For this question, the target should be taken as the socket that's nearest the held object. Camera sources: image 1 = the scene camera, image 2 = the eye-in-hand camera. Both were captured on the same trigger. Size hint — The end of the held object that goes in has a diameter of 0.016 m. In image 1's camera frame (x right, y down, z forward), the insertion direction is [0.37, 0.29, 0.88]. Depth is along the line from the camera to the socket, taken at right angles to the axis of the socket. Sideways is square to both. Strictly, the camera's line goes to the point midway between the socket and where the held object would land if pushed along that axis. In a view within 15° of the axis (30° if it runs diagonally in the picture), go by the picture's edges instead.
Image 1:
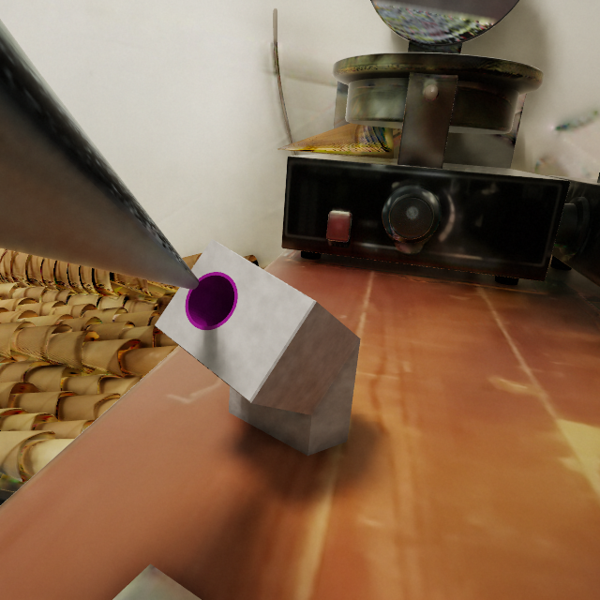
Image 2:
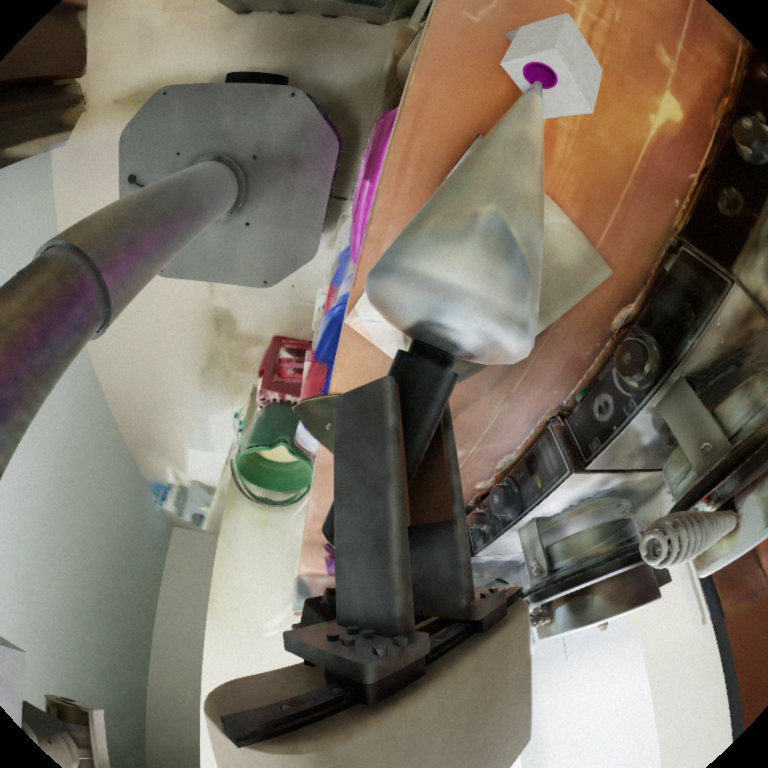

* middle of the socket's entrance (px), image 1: (210, 300)
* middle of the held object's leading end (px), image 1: (196, 285)
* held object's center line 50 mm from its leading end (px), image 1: (68, 204)
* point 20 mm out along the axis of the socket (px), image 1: (173, 280)
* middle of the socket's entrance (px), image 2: (540, 75)
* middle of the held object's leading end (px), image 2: (538, 82)
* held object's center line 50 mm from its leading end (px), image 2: (517, 140)
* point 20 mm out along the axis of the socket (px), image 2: (532, 95)
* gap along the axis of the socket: 9 mm
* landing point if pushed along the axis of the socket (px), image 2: (542, 73)
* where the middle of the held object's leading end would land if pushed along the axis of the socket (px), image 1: (212, 294)
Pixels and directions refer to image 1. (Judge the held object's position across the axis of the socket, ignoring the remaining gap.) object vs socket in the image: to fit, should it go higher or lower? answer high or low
low
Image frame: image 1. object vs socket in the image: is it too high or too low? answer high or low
high
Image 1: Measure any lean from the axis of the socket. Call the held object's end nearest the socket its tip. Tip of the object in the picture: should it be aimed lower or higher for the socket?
higher
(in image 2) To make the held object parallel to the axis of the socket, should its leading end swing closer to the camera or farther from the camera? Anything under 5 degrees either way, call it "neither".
neither
